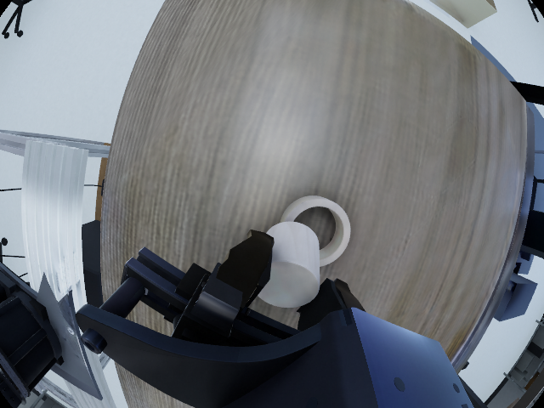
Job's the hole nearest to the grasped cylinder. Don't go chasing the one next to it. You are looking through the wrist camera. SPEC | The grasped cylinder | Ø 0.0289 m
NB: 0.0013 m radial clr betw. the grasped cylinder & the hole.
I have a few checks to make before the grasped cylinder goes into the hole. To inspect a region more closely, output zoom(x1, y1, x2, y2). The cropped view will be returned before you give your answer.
zoom(210, 150, 380, 320)
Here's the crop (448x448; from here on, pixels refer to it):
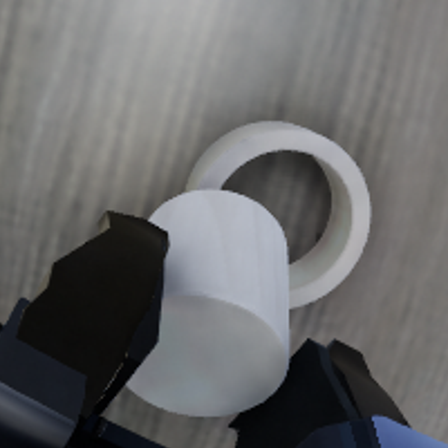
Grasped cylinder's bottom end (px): (213,252)
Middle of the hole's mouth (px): (283,224)
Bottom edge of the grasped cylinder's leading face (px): (213,307)
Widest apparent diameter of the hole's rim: 149 px
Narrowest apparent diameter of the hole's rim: 136 px
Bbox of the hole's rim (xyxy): [209, 150, 353, 292]
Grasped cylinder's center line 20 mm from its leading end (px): (203,320)
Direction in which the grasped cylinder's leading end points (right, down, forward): [0.16, -0.43, 0.89]
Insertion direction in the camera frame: [-0.06, -0.14, 0.99]
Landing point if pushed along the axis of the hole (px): (207,238)
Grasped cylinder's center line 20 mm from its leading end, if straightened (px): (230,290)

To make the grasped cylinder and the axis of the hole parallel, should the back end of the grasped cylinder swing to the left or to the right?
Right

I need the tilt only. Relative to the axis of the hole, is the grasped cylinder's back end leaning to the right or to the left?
Left

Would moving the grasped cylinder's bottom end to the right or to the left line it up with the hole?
Right

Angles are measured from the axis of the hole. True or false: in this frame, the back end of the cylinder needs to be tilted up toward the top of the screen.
True

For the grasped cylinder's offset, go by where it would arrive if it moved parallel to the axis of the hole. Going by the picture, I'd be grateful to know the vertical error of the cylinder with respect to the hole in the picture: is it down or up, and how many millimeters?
Down, 2.8 mm
